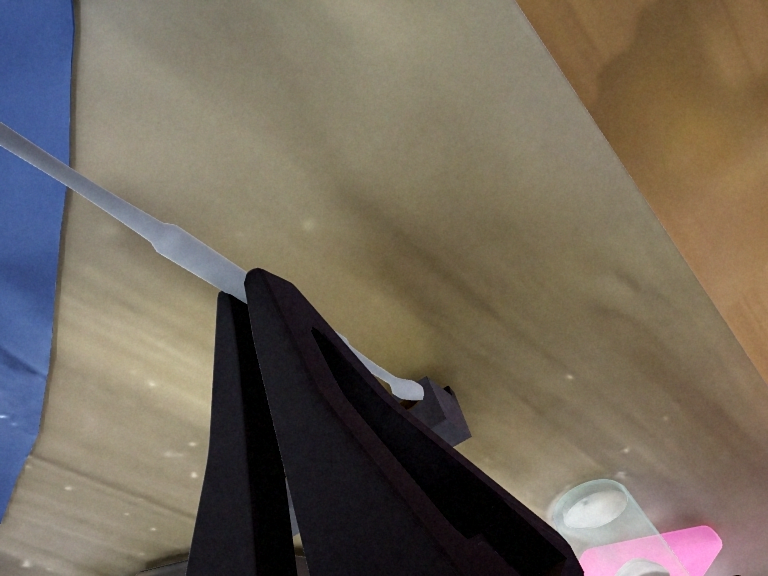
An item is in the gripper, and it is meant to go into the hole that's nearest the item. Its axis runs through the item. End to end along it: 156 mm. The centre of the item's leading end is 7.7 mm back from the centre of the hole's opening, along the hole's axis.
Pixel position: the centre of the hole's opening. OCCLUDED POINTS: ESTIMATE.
[407, 404]
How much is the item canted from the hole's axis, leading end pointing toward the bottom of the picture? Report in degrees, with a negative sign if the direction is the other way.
-1
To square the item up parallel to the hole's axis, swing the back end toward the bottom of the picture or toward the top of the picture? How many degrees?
up, 1 degree
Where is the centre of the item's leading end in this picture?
[422, 399]
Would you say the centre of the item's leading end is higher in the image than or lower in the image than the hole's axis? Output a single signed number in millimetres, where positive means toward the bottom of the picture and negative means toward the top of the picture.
1.8
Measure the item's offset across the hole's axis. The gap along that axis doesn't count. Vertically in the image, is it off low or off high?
Low
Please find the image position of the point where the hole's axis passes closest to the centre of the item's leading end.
[397, 397]
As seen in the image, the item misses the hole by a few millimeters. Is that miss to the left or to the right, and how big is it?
To the right, 8.6 mm
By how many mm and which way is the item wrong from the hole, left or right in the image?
8.6 mm right
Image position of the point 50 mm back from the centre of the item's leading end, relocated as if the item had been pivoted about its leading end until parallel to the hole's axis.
[340, 342]
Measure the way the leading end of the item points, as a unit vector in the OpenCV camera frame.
[0.45, 0.41, 0.80]
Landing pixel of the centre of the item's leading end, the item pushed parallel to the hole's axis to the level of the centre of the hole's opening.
[431, 405]
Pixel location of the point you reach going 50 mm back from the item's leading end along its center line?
[339, 346]
